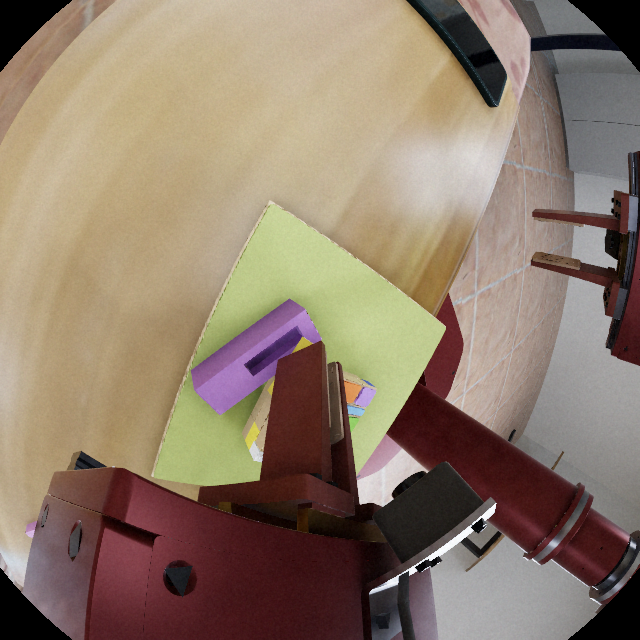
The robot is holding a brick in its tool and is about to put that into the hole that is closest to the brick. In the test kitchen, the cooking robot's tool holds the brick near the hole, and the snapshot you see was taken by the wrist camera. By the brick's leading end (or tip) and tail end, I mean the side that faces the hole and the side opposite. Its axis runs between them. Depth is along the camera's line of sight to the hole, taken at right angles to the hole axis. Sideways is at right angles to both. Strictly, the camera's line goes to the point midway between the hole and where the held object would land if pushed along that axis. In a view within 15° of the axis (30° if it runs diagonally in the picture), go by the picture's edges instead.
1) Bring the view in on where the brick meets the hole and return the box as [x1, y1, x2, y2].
[210, 300, 340, 430]
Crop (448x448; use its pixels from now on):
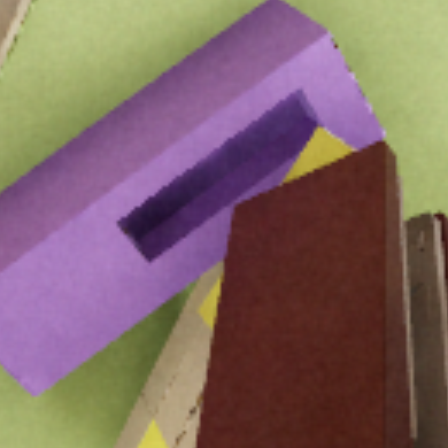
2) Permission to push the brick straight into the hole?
Not yet. Swing the brick's tail end 3° left, pivoting on its leading end. Roll it 22° clockwise, as seen from its tail end. Move the brick 0.9 mm left and 8.5 mm towards the camera. Then push it straight in.
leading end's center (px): [277, 230]
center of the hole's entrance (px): [223, 176]
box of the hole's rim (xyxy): [115, 87, 327, 263]
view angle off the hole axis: 32°
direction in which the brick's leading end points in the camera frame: [-0.51, -0.28, 0.81]
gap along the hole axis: 6.9 mm
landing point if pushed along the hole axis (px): [259, 209]
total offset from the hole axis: 8.6 mm
